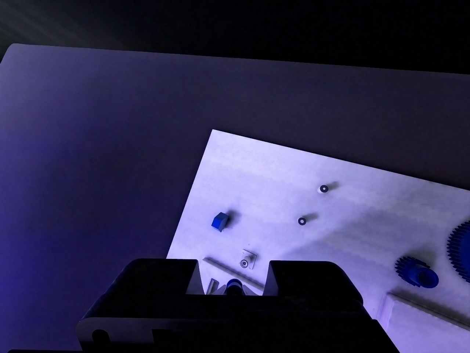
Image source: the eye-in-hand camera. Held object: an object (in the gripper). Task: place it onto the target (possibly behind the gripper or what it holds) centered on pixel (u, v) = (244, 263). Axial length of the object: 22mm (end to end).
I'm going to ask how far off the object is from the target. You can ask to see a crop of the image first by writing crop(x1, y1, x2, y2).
crop(190, 220, 290, 320)
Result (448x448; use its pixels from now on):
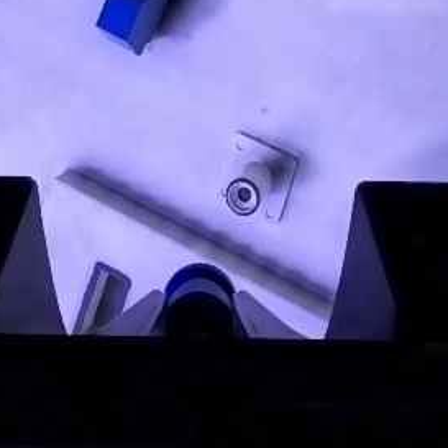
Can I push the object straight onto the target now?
Not yet. Tilt the object's tail end 16° left and 4° down in the image, pivoting on its leading end. Move the object 8 mm up in the image. Then slide it straight on.
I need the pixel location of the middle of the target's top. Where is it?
[242, 197]
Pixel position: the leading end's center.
[200, 304]
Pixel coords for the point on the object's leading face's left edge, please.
[161, 303]
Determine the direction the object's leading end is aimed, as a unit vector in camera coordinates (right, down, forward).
[-0.01, 0.24, 0.97]
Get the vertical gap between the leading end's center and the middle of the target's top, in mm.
37 mm
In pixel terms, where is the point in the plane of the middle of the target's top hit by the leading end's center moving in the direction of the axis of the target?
[243, 234]
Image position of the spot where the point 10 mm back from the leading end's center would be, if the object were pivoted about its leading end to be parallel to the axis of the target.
[184, 329]
